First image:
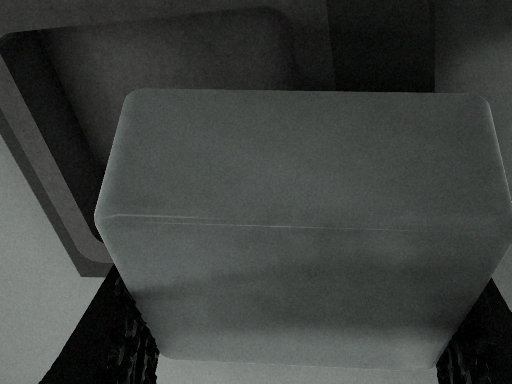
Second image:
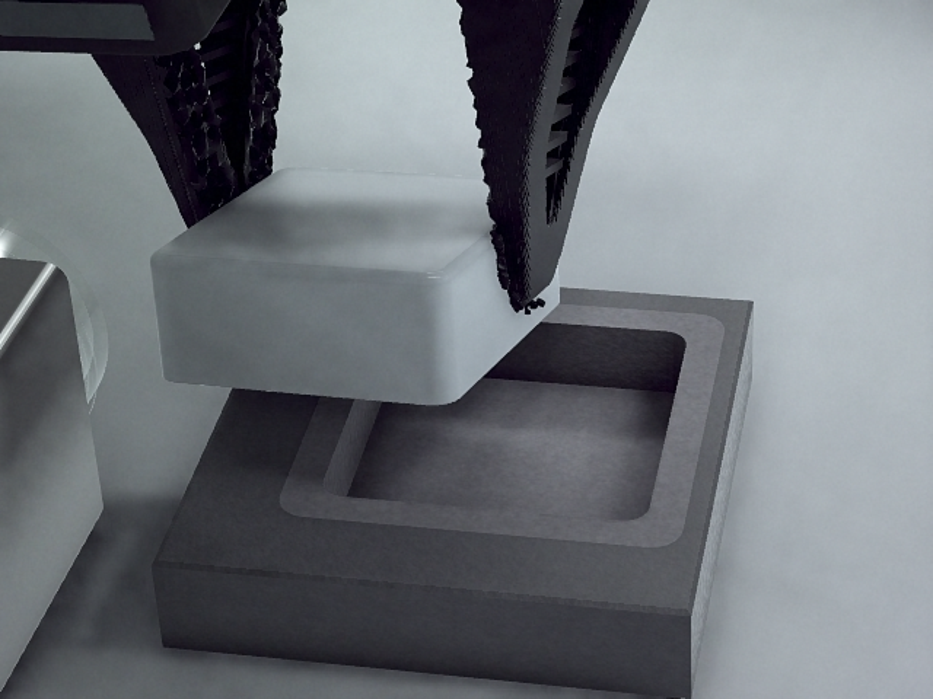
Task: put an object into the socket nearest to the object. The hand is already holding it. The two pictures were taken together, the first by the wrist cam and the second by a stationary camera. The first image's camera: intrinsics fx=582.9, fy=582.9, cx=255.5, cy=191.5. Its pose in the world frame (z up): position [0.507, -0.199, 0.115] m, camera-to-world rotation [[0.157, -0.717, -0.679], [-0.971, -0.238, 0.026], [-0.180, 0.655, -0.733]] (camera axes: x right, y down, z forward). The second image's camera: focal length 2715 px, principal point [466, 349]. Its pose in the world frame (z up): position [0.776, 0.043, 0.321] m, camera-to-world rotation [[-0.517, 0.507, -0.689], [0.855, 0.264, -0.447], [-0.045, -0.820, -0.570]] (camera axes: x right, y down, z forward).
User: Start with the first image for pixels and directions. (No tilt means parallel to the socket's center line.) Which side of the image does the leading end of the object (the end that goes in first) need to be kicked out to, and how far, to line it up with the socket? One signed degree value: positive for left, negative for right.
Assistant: -9.8°

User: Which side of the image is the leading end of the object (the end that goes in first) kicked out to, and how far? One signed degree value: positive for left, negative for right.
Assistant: 9.8°

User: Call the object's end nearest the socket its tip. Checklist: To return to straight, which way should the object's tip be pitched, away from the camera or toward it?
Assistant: The tip should be pitched 10.9° away from the camera.

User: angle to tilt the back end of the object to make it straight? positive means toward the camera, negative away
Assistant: +10.9°

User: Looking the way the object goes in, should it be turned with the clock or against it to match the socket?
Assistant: Against it
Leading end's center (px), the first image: [299, 197]
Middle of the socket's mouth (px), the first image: [172, 149]
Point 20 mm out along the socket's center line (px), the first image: [142, 212]
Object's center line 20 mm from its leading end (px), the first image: [297, 288]
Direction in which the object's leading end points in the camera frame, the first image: [0.06, -0.82, 0.57]
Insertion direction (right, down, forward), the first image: [0.18, -0.66, 0.73]
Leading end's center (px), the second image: [366, 338]
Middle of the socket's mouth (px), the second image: [510, 410]
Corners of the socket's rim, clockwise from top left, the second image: [389, 310], [689, 332], [646, 522], [317, 494]
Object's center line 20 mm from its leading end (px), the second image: [357, 238]
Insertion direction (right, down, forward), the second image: [0.04, 0.82, 0.57]
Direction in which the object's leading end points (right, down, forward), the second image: [0.06, 0.94, 0.34]
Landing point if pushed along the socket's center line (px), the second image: [369, 381]
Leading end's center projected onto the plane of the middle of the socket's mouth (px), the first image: [305, 166]
